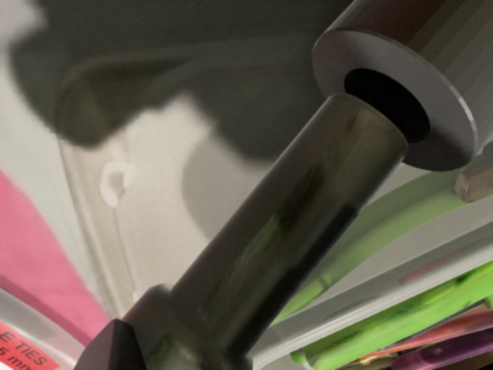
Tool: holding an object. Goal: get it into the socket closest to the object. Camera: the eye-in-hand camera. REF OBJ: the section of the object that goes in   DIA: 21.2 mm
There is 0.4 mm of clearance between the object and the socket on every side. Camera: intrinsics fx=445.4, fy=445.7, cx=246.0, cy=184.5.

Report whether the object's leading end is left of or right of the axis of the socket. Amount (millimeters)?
left, 0.2 mm
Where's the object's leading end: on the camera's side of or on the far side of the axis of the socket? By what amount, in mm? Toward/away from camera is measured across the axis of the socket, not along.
far side, 0.3 mm
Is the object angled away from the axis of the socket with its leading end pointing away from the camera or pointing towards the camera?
towards
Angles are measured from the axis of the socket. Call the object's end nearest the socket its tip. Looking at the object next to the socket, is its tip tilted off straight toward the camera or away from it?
Its tip is tilted off toward the camera.
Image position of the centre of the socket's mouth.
[384, 107]
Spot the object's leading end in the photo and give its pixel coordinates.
[370, 121]
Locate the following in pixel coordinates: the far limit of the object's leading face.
[363, 129]
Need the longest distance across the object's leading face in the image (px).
97 px
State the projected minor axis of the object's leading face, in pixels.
26 px
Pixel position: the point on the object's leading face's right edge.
[409, 151]
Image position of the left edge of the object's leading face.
[332, 92]
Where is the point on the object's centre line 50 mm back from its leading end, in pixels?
[226, 299]
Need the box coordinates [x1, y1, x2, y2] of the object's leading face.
[332, 90, 411, 151]
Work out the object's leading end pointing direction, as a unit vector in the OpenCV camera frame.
[0.63, -0.78, -0.02]
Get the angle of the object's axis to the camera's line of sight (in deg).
75°
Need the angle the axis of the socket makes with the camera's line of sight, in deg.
62°
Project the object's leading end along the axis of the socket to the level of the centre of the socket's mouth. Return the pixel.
[383, 106]
